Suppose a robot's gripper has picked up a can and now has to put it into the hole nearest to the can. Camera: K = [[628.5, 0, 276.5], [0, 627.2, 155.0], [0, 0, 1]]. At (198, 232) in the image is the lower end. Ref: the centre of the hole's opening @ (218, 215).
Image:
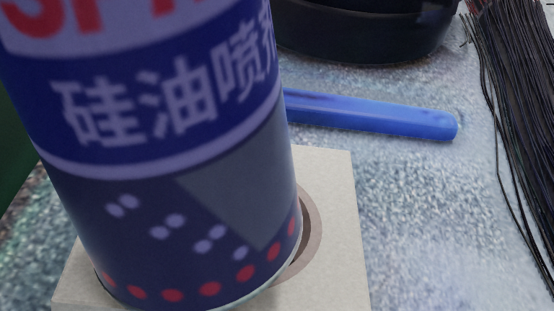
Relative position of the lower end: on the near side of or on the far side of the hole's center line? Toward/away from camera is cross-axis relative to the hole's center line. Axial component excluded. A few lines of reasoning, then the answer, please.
Lower end at (198, 232), hole at (218, 215)
Gap along the axis ≈ 13.6 mm
Pushed straight in, it lands at (196, 262)
Its miss has a component of 48.6 px to the near side
Scale that way ≈ 1.97 px/mm
Offset = 48.6 / 1.97 = 24.7 mm
=> near side

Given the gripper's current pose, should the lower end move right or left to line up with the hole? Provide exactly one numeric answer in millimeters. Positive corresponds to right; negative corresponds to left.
6.3

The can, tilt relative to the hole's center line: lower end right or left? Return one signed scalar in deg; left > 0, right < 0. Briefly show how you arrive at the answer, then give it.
Lower end at (198, 232)
50 mm back along its center line: (160, 106)
If it were straight, that would be at (209, 97)
The difference has a component of 47.7 px left
At about 3.73 px/mm, that's 47.7 / 3.73 = 12.8 mm
Its tail end leans asin(12.8 / 50) = 15° that way, so its lower end points right
=> -15

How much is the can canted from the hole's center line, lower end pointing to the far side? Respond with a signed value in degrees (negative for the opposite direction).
5
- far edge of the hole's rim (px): (222, 161)
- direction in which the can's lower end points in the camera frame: [0.13, 0.75, 0.65]
